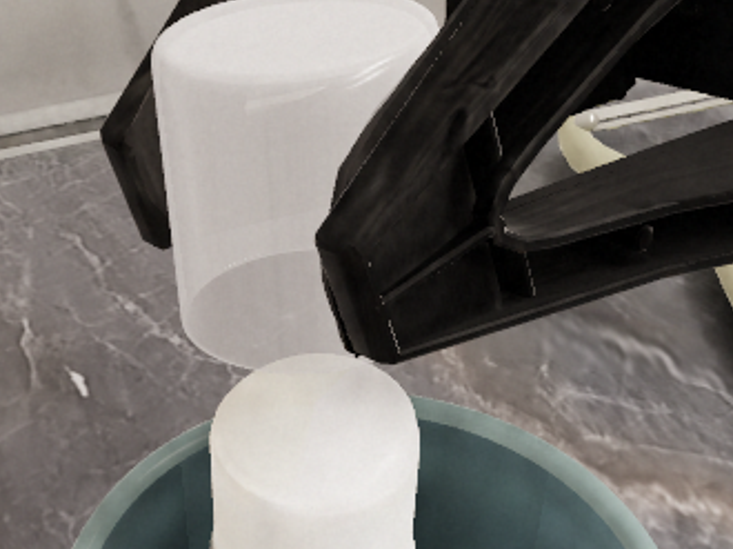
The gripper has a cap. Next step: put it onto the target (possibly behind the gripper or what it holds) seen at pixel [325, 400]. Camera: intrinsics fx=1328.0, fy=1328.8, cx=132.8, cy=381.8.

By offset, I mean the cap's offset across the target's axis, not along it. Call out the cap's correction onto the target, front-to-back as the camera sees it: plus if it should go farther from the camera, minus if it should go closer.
+4.5 mm

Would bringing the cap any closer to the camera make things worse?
Yes

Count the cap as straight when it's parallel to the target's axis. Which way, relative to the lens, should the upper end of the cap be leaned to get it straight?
Toward the lens

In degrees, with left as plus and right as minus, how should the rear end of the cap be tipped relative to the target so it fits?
-3°

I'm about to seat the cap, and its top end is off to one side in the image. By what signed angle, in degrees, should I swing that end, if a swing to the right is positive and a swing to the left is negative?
3°

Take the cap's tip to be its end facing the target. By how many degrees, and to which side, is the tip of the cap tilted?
3° to the right

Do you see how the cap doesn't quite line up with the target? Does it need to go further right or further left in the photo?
It needs to go further right.

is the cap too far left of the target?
yes
